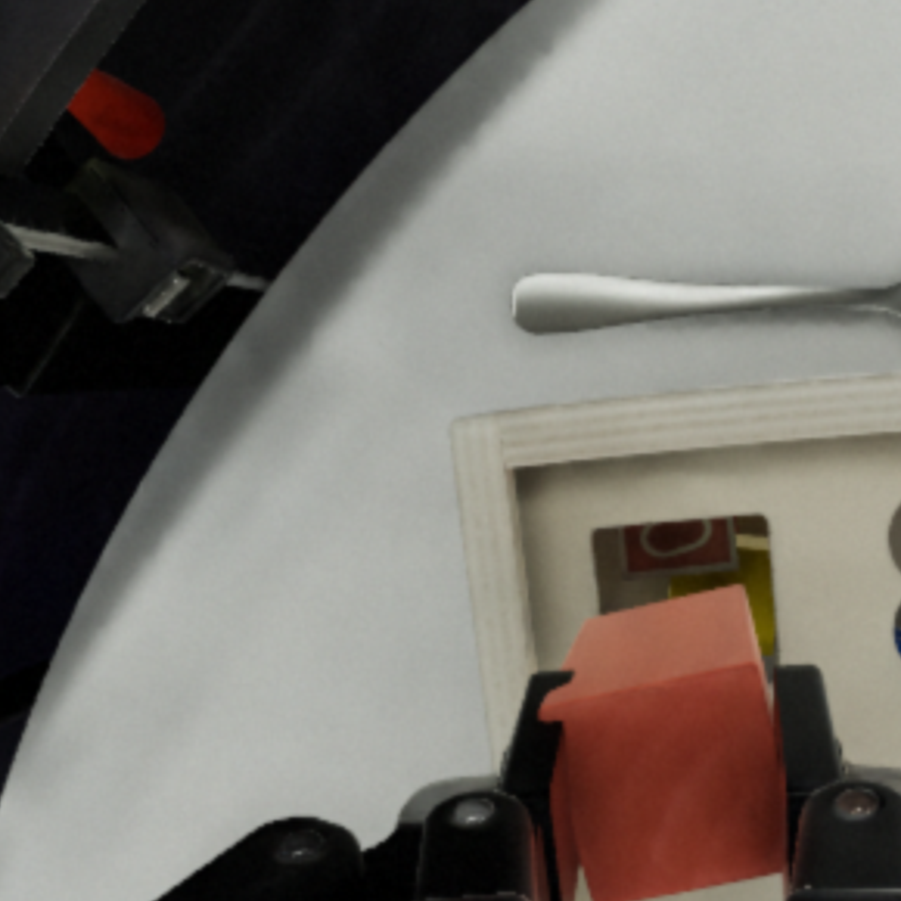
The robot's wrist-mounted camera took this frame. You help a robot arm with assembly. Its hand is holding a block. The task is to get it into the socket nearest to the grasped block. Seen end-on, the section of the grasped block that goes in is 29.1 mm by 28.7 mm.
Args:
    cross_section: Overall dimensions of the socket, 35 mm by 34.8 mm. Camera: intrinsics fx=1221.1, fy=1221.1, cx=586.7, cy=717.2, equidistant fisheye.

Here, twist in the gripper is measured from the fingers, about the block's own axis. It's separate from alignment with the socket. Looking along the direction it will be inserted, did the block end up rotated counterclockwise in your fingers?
Yes
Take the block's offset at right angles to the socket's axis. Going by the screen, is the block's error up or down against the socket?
The error is down on the screen.
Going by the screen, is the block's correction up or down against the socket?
The correction is up on the screen.
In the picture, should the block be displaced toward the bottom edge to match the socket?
No
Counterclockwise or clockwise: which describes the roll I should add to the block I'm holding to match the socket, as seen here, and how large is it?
Clockwise, 9°.
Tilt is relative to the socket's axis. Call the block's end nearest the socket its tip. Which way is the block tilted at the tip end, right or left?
Right
